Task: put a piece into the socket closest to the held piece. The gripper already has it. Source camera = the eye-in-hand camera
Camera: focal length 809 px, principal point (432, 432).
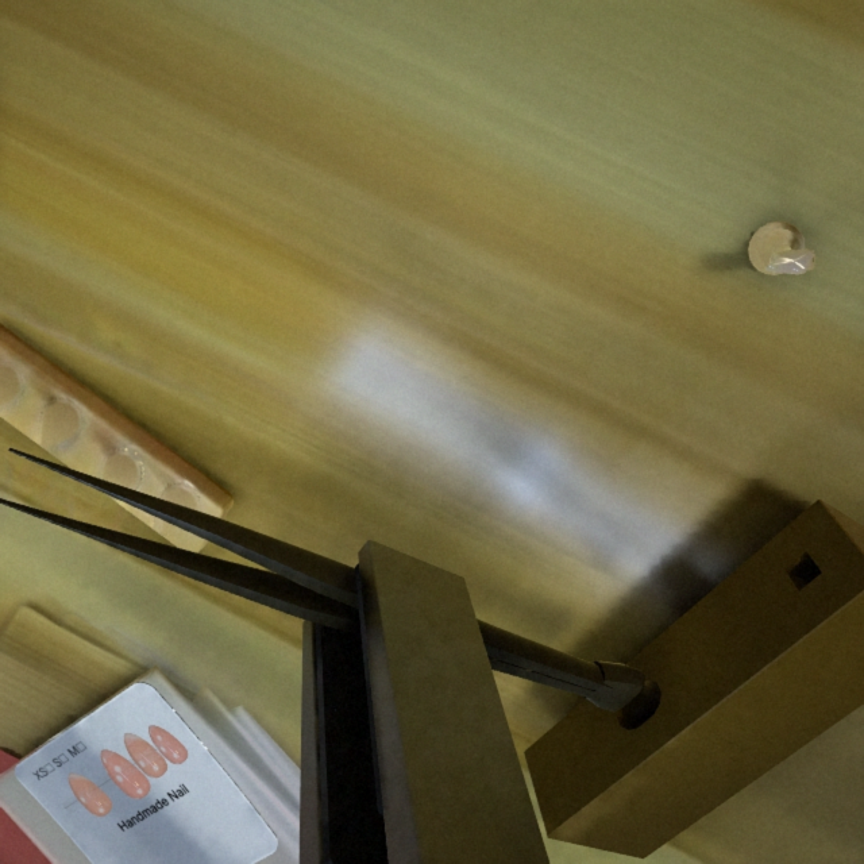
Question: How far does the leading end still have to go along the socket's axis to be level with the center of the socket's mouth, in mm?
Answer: 6.9 mm
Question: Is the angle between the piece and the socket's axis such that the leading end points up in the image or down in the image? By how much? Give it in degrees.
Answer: 0°
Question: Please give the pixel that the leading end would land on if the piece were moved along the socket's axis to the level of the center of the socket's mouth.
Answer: (648, 699)
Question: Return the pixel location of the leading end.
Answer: (629, 692)
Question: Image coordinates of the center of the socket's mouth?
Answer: (638, 705)
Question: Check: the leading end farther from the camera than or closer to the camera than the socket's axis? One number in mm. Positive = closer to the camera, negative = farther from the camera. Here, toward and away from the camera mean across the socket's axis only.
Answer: 2.5
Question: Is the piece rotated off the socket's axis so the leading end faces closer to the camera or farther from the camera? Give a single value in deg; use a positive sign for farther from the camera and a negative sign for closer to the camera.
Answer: -1
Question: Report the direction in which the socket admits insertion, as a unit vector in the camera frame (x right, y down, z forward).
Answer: [0.80, 0.39, 0.46]
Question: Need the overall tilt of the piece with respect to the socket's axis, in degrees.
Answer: 1°
